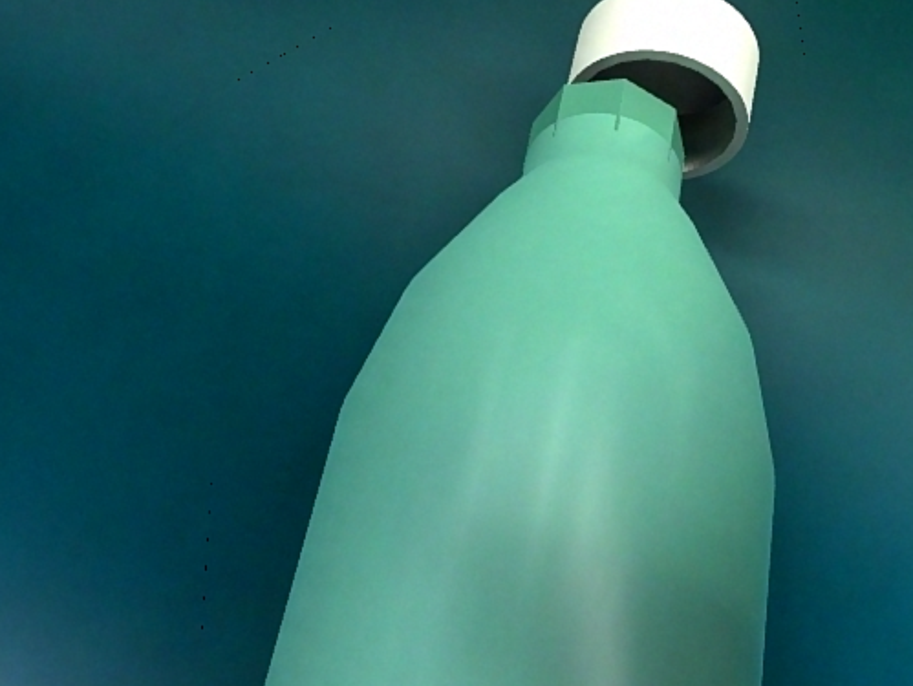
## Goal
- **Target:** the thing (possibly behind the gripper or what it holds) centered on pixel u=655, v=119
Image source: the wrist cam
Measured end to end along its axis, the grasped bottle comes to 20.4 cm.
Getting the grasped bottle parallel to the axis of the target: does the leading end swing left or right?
right
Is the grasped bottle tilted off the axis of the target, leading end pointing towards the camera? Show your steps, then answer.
If it were straight, the grasped bottle would be seen about 50° from end-on
It's seen about 44° from end-on
Its rear end leans 50 - 44 = 6° towards the camera, so its leading end points away from the camera
Answer: no
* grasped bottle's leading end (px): (608, 139)
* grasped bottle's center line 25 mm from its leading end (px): (588, 256)
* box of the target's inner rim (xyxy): [575, 59, 735, 172]
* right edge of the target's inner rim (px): (735, 134)
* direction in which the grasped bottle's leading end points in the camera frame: [0.16, -0.86, 0.48]
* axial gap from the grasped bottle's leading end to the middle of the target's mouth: 5.5 mm
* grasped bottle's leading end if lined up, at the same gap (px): (649, 146)
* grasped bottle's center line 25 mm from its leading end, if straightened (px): (582, 266)
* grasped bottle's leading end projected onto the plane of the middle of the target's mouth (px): (614, 112)
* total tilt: 7 degrees
